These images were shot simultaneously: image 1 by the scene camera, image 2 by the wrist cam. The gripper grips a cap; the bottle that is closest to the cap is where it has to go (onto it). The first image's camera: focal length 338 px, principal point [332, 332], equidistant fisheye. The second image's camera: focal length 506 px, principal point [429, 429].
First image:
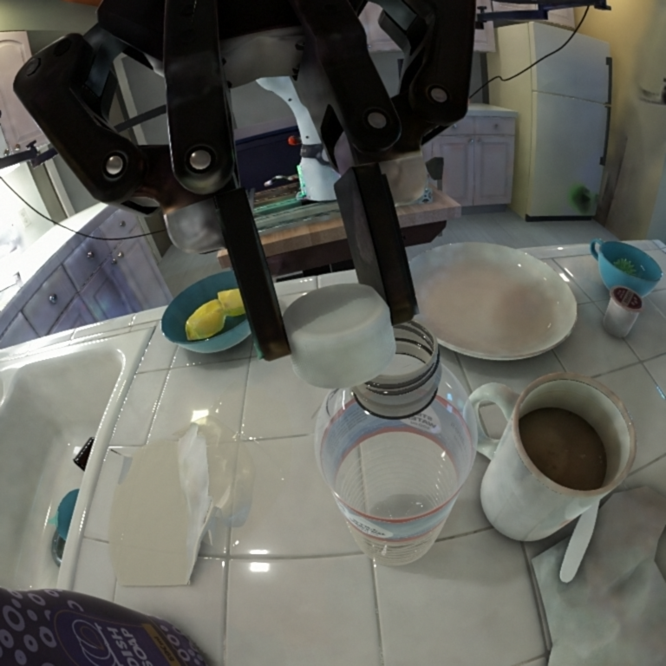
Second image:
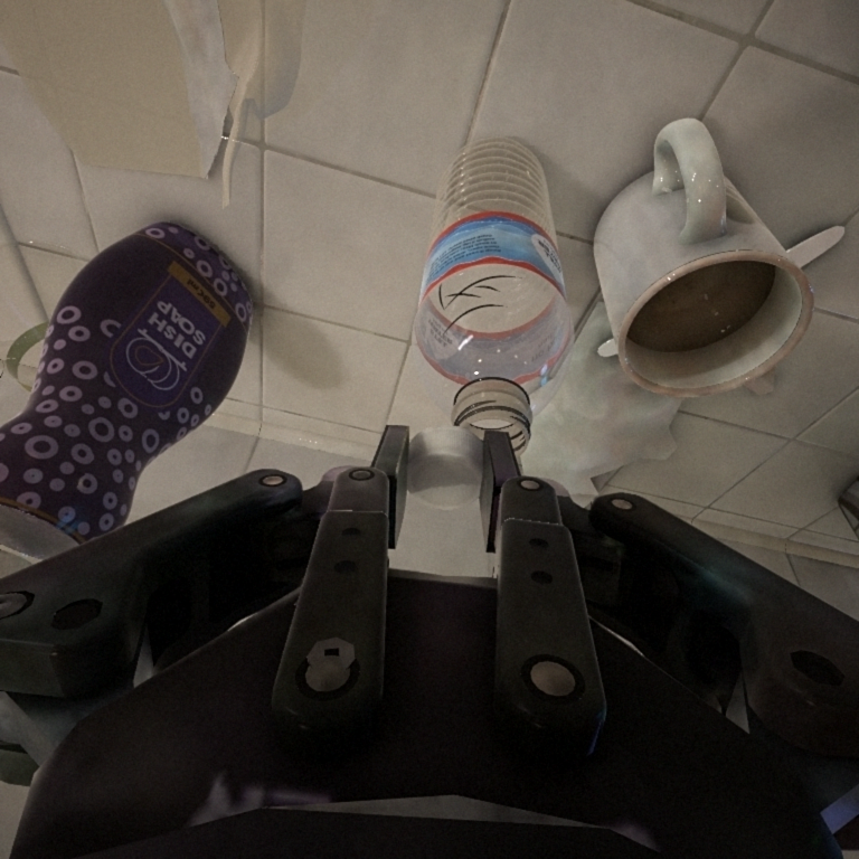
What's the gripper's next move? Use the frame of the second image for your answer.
Swing the cap's tail end 8° away from the camera, pivoting on its leading end. Shift the cap 14.3 mm right and 1.4 mm toward the camera. Then push it straight on.
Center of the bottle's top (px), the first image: [393, 343]
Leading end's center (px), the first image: [343, 352]
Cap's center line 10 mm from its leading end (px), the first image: [335, 318]
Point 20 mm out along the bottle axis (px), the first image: [389, 280]
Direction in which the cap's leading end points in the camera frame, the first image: [0.19, 0.81, 0.56]
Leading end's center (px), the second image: [446, 455]
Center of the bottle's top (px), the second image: [491, 442]
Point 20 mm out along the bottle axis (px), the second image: [491, 493]
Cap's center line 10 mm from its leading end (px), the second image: [445, 477]
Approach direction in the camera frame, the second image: [0.08, -0.74, 0.66]
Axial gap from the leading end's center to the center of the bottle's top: 4.9 mm
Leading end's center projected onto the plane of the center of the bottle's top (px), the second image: [447, 443]
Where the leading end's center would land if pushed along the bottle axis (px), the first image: [345, 365]

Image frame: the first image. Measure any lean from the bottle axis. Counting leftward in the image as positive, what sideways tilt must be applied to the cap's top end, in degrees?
-2°

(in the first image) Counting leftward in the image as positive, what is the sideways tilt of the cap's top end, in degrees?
2°

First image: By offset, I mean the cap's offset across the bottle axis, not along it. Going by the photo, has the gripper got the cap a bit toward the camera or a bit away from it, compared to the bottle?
A bit toward the camera, 6.1 mm.

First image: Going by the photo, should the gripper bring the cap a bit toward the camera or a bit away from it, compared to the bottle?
A bit away from the camera, 6.1 mm.
